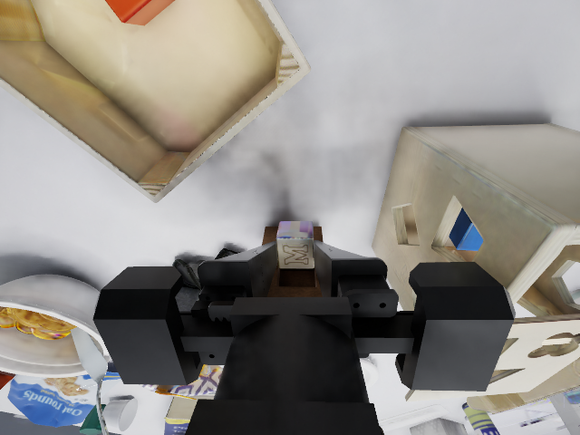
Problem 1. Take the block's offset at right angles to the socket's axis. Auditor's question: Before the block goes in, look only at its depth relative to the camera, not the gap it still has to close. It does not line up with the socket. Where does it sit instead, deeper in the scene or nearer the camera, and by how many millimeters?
Deeper in the scene, 10.2 mm

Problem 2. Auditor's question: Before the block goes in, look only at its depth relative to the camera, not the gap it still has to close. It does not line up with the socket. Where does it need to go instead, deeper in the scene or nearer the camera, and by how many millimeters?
Nearer the camera, 10.2 mm

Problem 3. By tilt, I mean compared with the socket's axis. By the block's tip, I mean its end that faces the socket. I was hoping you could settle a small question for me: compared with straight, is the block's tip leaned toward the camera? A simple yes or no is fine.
Yes

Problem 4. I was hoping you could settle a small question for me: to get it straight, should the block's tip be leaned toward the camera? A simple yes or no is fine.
No

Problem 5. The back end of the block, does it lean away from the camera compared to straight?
Yes
